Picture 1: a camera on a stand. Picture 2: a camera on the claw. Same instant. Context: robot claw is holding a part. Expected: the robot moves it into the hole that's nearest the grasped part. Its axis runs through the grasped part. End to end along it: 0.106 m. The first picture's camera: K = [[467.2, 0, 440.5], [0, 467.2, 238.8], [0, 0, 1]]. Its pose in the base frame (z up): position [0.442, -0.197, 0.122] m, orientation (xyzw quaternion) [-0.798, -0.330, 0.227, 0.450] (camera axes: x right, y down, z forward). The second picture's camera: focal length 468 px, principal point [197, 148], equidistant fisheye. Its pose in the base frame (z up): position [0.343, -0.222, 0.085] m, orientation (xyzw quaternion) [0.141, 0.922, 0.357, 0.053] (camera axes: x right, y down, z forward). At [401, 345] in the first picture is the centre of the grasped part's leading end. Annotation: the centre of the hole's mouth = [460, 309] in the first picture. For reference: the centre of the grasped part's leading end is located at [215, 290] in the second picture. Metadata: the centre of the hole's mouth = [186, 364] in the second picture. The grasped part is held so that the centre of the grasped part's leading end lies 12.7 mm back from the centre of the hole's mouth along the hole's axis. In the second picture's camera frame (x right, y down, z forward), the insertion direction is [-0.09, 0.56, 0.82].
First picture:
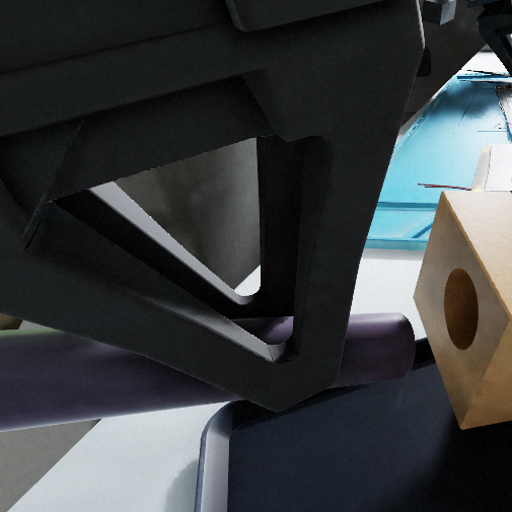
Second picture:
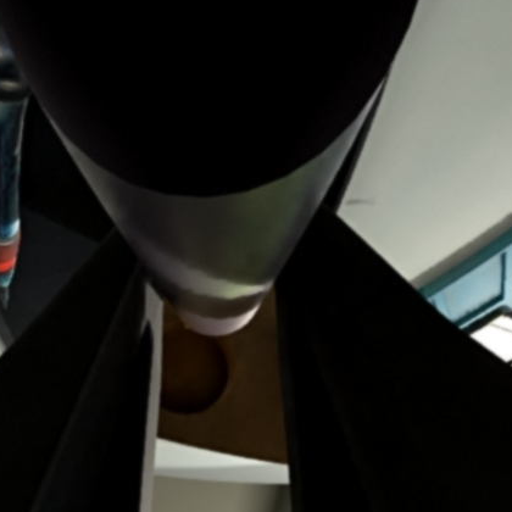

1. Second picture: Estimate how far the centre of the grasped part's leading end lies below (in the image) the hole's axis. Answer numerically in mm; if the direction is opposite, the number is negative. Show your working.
Leading end at [215, 290], hole at [186, 364]
Gap along the axis ≈ 12.7 mm
Pushed straight in, it lands at [208, 307]
Its miss has a component of 57.9 px up in the image
Scale that way ≈ 4.47 px/mm
Offset = 57.9 / 4.47 = 13.0 mm
Answer: -13.0

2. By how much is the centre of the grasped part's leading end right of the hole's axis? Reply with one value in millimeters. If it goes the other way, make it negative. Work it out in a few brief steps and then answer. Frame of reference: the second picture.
Leading end at [215, 290], hole at [186, 364]
Gap along the axis ≈ 12.7 mm
Pushed straight in, it lands at [208, 307]
Its miss has a component of 21.6 px right
Scale that way ≈ 4.67 px/mm
Offset = 21.6 / 4.67 = 4.6 mm
Answer: 4.6

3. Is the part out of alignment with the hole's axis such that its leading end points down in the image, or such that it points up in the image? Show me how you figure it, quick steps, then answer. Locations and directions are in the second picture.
Leading end at [215, 290]
50 mm back along its center line: [213, 197]
If it were straight, that would be at [276, 143]
The difference has a component of 52.8 px down in the image
At about 8.79 px/mm, that's 52.8 / 8.79 = 6.0 mm
Its rear end leans asin(6.0 / 50) = 7° that way, so its leading end points up in the image
Answer: up

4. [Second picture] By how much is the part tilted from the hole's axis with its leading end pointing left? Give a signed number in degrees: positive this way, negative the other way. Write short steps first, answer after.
Leading end at [215, 290]
50 mm back along its center line: [213, 197]
If it were straight, that would be at [276, 143]
The difference has a component of 65.2 px left
At about 10.14 px/mm, that's 65.2 / 10.14 = 6.4 mm
Its rear end leans asin(6.4 / 50) = 7° that way, so its leading end points right
Answer: -7
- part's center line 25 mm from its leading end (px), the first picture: [304, 354]
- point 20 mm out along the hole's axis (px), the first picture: [382, 316]
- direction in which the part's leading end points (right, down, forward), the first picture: [0.85, 0.04, 0.53]
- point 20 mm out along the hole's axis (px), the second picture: [194, 349]
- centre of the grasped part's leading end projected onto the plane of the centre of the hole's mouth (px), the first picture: [445, 340]
